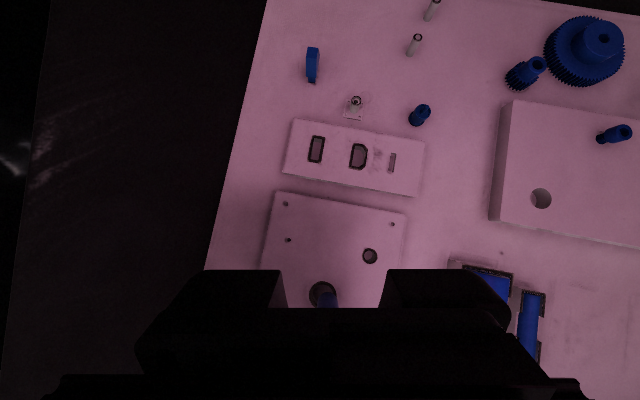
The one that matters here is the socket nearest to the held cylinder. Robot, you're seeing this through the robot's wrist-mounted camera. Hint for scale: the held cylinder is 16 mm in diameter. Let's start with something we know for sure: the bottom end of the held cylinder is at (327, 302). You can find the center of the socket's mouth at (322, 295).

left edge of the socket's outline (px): (312, 295)
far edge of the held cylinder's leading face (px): (328, 312)
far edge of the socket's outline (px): (323, 306)
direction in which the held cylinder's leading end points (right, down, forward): [0.02, 0.10, 1.00]
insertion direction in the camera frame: [0.01, 0.10, 0.99]

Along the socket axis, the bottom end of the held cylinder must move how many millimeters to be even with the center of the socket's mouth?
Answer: Hard to tell at this size: about 0 to 16 mm. A closer look would help.
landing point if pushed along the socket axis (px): (327, 300)
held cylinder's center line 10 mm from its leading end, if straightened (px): (327, 307)

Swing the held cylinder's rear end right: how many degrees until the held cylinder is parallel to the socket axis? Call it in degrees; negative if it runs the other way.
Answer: 0

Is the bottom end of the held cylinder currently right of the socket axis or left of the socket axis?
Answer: right

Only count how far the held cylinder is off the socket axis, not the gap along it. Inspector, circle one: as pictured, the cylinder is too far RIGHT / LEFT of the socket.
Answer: Right

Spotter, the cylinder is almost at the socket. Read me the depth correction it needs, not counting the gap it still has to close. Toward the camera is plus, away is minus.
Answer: +4 mm

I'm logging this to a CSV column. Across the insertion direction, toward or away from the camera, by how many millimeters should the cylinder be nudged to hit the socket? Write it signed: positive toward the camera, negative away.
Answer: 4
